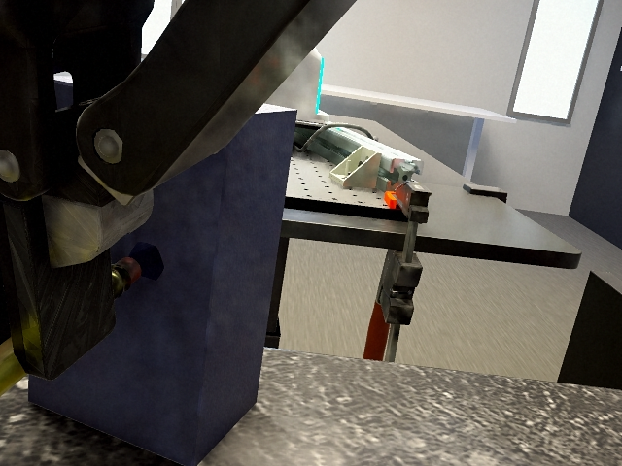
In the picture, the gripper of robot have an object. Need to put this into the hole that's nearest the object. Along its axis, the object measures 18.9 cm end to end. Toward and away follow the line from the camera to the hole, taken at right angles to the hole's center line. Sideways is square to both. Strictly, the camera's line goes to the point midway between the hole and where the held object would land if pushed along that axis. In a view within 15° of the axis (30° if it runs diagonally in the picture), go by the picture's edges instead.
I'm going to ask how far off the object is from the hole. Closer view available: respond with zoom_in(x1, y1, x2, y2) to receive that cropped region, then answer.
zoom_in(100, 220, 200, 320)
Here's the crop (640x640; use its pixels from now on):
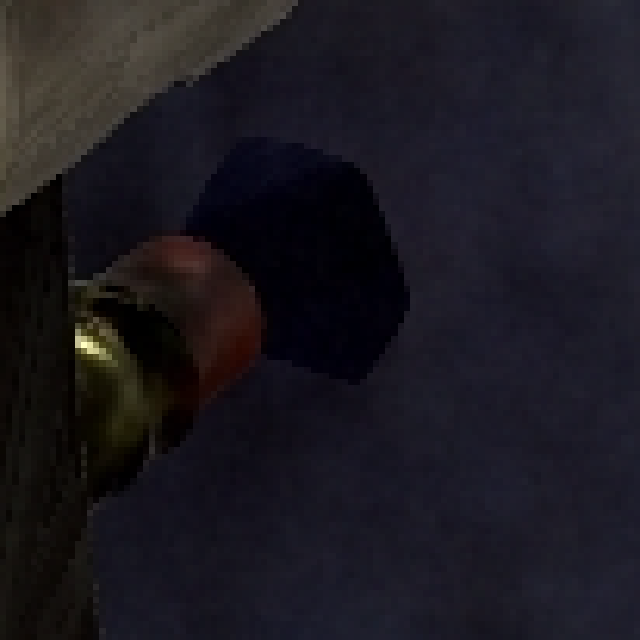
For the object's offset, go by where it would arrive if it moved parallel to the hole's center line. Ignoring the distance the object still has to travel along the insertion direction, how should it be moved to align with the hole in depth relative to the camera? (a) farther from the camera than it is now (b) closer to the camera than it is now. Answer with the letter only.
b
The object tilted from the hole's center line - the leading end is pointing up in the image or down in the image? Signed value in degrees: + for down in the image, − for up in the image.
-11
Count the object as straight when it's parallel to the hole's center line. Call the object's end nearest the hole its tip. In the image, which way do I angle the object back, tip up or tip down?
Tip down
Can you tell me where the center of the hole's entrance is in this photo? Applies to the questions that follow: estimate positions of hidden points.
(293,269)
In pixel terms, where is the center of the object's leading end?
(202,300)
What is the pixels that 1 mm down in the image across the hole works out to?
25.7
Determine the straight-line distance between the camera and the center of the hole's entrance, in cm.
15.7 cm
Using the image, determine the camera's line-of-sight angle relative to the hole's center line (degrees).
40
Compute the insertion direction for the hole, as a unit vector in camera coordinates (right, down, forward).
[0.36, -0.22, 0.91]
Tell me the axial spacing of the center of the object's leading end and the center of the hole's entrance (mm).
3.7
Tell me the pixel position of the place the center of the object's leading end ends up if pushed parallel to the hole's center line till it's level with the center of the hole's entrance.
(261,275)
